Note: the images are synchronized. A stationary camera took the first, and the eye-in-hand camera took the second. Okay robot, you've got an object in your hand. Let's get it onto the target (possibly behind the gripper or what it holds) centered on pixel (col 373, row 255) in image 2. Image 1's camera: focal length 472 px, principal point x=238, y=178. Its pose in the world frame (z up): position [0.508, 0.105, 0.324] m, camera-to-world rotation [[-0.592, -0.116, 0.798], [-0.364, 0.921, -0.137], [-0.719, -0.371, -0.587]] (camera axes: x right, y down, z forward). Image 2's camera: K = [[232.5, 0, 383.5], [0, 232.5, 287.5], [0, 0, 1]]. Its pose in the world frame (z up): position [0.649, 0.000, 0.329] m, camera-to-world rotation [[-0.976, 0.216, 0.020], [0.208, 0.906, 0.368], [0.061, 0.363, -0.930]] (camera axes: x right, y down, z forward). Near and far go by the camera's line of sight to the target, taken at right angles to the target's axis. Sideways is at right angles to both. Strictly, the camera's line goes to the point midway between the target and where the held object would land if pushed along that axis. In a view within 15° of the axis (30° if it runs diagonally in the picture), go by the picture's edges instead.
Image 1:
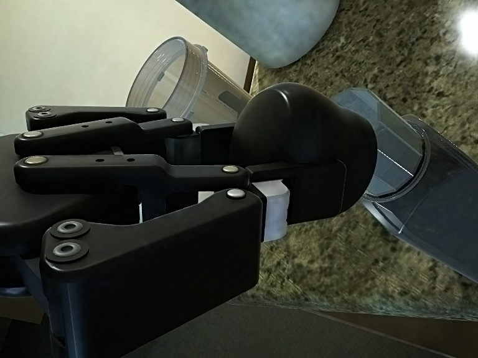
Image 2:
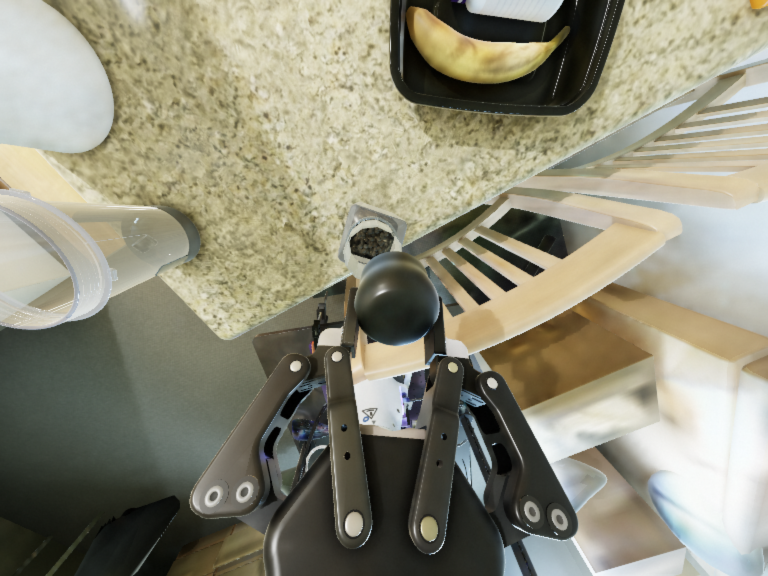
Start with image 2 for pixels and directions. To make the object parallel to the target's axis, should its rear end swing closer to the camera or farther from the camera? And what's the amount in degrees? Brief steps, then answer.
If it were straight, the object would be seen about 21° from end-on
It's seen about 30° from end-on
Its rear end leans 30 - 21 = 9° farther from the camera, so its leading end points closer to the camera
Answer: closer, 9°
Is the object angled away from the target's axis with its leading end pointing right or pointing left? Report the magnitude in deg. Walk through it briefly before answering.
Leading end at x=393, y=282
30 mm back along its center line: x=396, y=308
If it were straight, that would be at x=399, y=301
The difference has a component of 3.9 px left
At about 1.76 px/mm, that's 3.9 / 1.76 = 2.2 mm
Its rear end leans asin(2.2 / 30) = 4° that way, so its leading end points right
Answer: right, 4°
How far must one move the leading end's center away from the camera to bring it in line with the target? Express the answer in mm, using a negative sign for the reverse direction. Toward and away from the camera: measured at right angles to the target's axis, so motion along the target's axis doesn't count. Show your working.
Image 2: leading end at x=393, y=282, target at x=373, y=255
Image 1: leading end at x=333, y=163, target at x=341, y=126
Let g be the gap along the axis, d the offset away from image 2's camera, and s the offset to the right in image 2
s ≈ 10.1 mm
In image 2 it looks 19.7 mm out along the axis: 0.23 g + 0.96 d - 0.13 s = 19.7
In image 1 it looks -6.6 mm out along the axis: 0.73 g - 0.28 d - 0.62 s = -6.6
Solving: g = 7.3 mm, d = 20.1 mm
Answer: -20.1
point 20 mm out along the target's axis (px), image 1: x=313, y=106
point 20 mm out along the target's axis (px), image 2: x=373, y=262
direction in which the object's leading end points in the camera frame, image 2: [-0.02, -0.51, 0.86]
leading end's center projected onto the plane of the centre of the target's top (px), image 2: x=392, y=279
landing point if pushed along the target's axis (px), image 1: x=343, y=169
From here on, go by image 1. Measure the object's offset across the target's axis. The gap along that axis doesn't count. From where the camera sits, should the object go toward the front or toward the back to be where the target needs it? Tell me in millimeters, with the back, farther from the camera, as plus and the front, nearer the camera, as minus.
+16.8 mm
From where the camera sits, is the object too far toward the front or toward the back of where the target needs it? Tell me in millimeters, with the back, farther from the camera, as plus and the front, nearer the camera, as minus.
-16.8 mm
